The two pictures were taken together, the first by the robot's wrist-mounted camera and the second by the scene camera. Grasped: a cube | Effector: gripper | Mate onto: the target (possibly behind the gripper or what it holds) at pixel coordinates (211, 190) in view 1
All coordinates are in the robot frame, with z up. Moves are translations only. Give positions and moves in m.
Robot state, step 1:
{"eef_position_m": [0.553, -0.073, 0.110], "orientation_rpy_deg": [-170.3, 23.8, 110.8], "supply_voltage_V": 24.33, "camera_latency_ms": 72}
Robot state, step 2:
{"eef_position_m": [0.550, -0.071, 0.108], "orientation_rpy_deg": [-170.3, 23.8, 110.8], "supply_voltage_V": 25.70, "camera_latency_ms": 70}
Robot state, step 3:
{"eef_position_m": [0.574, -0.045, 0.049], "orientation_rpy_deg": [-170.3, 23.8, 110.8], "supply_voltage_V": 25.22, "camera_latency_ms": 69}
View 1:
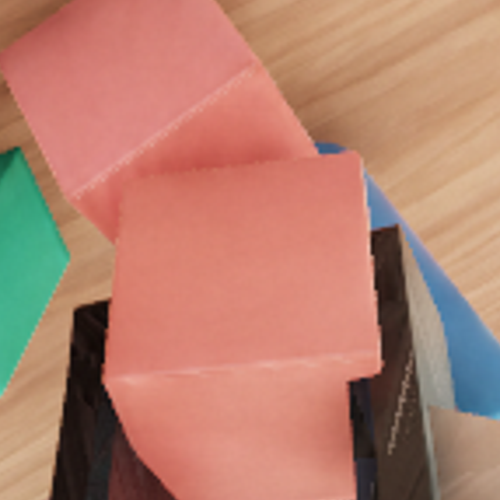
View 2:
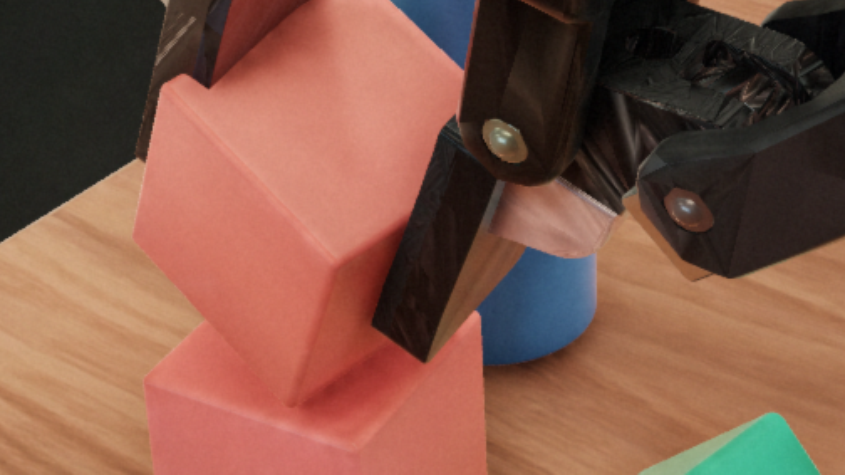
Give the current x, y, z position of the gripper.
[0.574, -0.045, 0.049]

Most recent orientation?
[-170.3, 23.8, 110.8]

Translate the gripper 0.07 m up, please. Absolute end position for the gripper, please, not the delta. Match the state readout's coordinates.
[0.574, -0.045, 0.119]

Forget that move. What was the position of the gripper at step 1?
[0.553, -0.073, 0.110]
